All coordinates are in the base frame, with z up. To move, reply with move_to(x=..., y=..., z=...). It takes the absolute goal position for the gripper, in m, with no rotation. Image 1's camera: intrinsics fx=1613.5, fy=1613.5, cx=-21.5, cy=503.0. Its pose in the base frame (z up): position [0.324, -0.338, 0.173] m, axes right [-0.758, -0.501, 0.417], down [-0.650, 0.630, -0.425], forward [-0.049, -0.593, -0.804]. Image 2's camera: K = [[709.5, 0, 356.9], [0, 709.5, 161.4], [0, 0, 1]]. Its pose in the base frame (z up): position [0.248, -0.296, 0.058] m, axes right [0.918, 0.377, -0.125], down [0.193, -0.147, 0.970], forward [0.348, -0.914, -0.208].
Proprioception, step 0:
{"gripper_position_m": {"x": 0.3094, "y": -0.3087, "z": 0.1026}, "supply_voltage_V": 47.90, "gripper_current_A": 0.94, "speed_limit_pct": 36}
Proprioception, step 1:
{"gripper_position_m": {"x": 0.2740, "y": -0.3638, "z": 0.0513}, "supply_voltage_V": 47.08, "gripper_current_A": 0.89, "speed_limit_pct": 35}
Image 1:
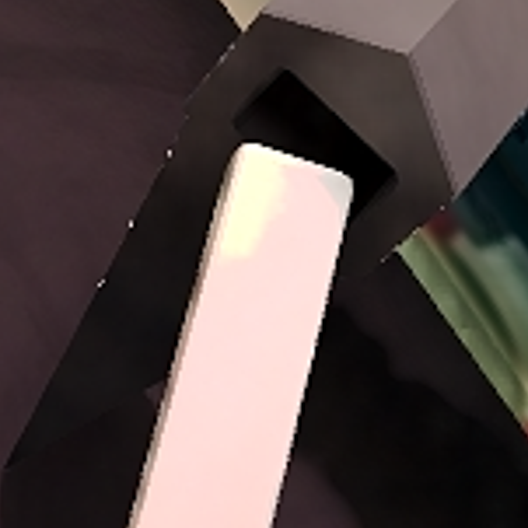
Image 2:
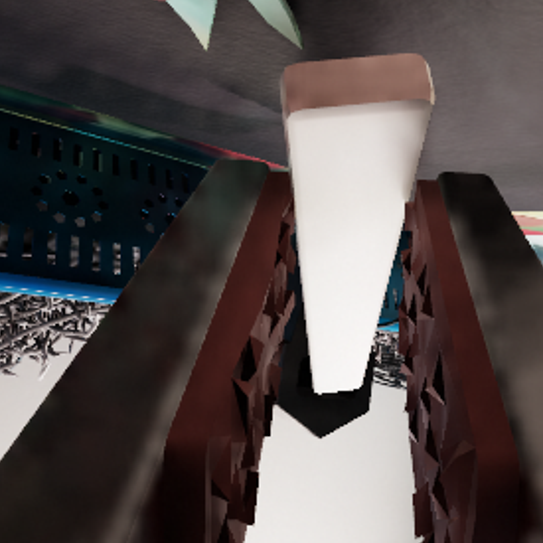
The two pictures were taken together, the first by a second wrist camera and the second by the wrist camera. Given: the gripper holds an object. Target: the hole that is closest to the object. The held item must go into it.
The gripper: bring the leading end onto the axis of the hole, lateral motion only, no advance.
move_to(x=0.2736, y=-0.3638, z=0.0511)

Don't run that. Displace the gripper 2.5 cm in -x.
move_to(x=0.2490, y=-0.3638, z=0.0513)
